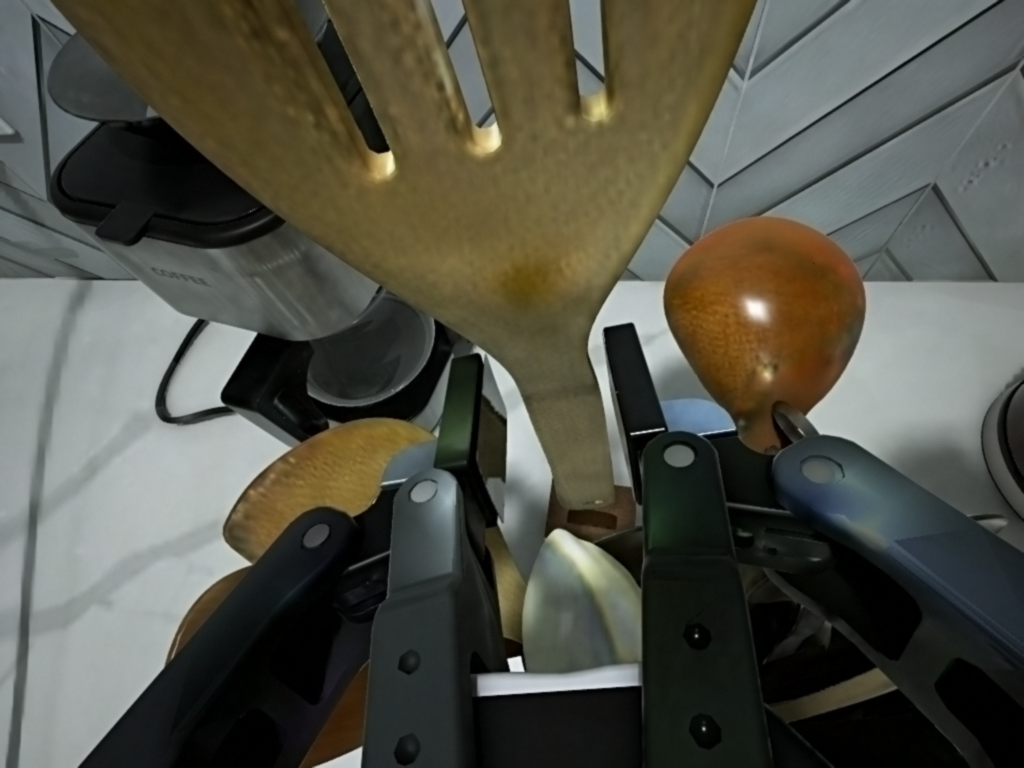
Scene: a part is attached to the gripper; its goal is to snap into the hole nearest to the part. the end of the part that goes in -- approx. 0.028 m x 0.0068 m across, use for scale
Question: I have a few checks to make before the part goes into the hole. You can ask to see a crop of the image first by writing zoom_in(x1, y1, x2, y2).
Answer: zoom_in(540, 420, 730, 610)
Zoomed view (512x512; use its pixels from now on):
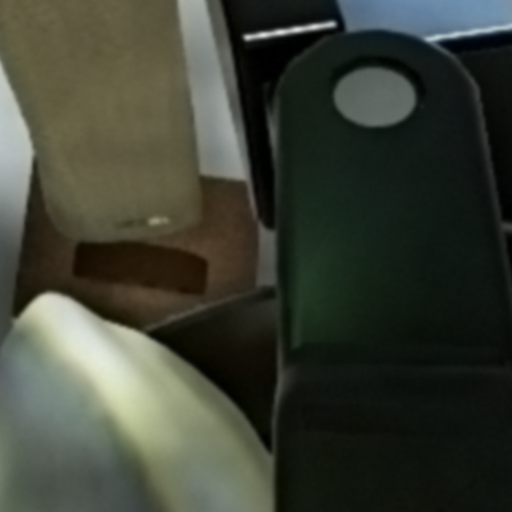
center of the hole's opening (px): (140, 264)
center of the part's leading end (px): (135, 225)
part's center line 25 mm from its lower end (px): (126, 200)
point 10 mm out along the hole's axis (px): (141, 253)
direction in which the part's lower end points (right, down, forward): [0.20, 0.40, 0.90]
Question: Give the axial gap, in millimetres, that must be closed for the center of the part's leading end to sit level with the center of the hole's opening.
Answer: Unclear from nearly end-on: probably 33 to 68 mm. A look from the side would settle it.
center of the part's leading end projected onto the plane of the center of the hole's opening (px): (131, 287)
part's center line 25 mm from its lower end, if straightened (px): (137, 188)
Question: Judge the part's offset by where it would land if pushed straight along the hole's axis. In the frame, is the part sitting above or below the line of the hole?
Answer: Below
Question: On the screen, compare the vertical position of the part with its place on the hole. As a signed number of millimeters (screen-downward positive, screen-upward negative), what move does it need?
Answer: -5 mm
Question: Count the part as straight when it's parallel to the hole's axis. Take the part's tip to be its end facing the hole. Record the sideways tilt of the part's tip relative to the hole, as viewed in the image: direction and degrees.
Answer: Right, 5°
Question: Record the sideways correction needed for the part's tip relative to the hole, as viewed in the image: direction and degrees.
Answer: Left, 5°
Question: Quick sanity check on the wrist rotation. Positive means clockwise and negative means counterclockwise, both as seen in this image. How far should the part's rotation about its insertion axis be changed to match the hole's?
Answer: 14°
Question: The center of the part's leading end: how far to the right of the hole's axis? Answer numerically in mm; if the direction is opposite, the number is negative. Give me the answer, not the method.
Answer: -3
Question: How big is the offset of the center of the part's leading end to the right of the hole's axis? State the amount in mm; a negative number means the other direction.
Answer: -3
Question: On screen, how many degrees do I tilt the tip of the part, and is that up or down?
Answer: 5°, down
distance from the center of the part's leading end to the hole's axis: 6 mm
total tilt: 7°
